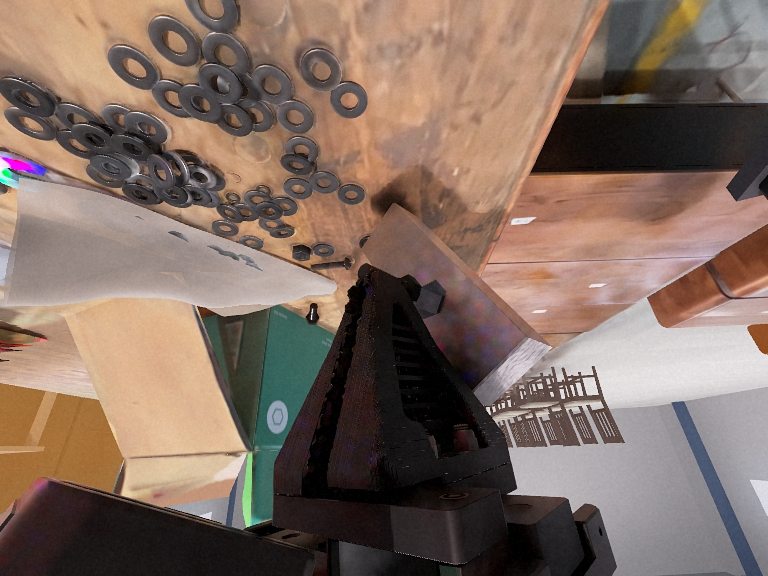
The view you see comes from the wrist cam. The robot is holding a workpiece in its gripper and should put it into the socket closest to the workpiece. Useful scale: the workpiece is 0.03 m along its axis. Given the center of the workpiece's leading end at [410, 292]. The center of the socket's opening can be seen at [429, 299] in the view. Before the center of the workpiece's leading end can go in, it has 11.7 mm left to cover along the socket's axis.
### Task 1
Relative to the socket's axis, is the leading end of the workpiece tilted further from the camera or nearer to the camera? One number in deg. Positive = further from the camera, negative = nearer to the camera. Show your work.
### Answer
Leading end at [410, 292]
30 mm back along its center line: [362, 271]
If it were straight, that would be at [361, 273]
The difference has a component of 0.0 px nearer to the camera
At about 1.37 px/mm, that's 0.0 / 1.37 = 0.0 mm
Its rear end leans asin(0.0 / 30) = 0° that way
So: 0
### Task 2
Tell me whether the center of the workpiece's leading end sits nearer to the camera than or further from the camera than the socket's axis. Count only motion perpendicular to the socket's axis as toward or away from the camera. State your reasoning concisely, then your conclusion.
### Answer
Leading end at [410, 292], socket at [429, 299]
Gap along the axis ≈ 11.7 mm
Pushed straight in, it lands at [426, 299]
Its miss has a component of 3.1 px further from the camera
Scale that way ≈ 1.5 px/mm
Offset = 3.1 / 1.5 = 2.1 mm
So: Further
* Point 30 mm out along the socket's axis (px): [385, 281]
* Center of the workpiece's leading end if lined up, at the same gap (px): [413, 293]
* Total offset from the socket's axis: 2.1 mm
